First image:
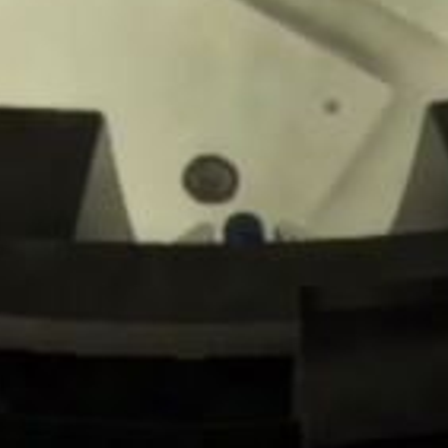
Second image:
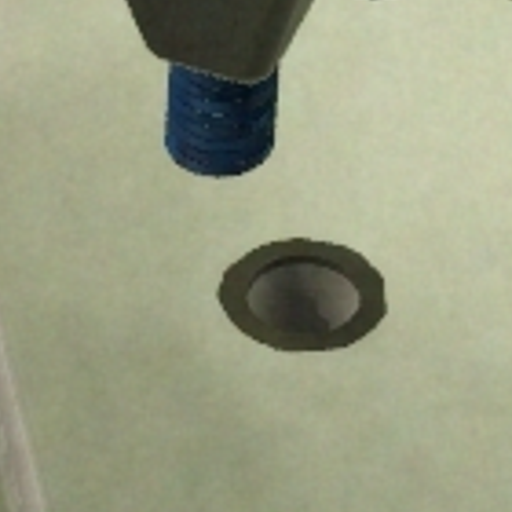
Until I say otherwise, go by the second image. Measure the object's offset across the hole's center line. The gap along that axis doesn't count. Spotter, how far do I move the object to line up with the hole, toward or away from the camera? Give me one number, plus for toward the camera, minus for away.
-2 mm

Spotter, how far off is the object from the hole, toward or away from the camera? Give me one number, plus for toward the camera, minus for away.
+2 mm

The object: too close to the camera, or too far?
Too close

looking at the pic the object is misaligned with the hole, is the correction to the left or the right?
to the right
